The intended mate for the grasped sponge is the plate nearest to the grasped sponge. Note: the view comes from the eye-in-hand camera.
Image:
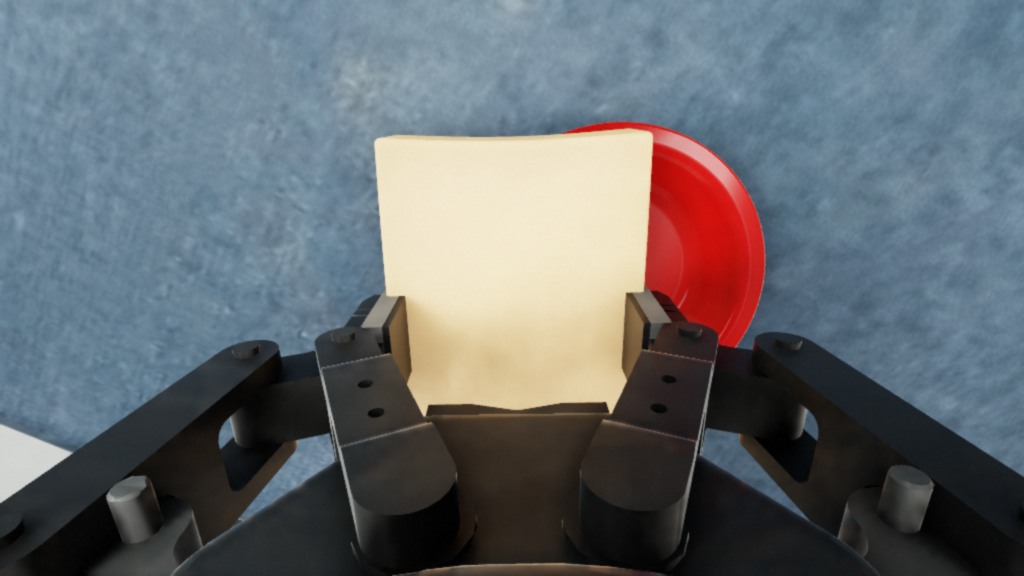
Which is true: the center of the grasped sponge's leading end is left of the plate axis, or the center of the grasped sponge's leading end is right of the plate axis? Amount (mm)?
Left, 30.8 mm
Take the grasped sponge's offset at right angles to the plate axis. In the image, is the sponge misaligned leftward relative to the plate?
Yes
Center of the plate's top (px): (611,282)
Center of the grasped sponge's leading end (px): (515,302)
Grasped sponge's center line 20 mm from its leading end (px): (515,327)
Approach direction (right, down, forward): [-0.01, -0.34, 0.94]
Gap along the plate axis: 3.9 mm
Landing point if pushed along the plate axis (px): (514,298)
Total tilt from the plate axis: 1°
